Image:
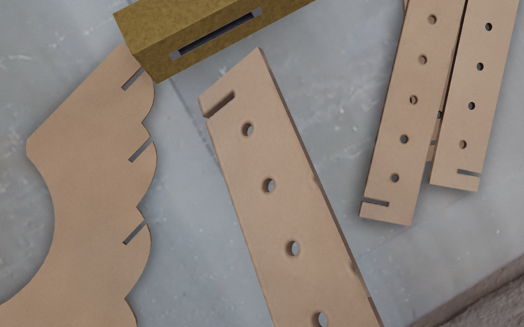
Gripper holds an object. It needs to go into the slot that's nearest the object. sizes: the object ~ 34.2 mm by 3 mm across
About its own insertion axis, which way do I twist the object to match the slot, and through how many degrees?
Clockwise, through 26 degrees.
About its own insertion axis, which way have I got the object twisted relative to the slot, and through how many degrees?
Counterclockwise, through 26 degrees.
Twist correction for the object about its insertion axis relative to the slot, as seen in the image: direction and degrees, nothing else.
clockwise 26°
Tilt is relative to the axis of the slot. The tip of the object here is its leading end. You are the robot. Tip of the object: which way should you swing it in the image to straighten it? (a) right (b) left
b
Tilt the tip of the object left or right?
Left
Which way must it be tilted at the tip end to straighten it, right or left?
left
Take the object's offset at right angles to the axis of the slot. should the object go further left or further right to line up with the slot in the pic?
further right
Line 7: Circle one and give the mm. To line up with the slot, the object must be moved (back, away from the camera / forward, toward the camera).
Back, away from the camera, 1 mm
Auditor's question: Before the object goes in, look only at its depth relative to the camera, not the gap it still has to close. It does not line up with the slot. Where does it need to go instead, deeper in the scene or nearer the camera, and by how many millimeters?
Deeper in the scene, 1 mm
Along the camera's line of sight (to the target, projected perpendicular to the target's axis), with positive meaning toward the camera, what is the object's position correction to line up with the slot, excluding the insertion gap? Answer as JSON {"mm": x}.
{"mm": -1}
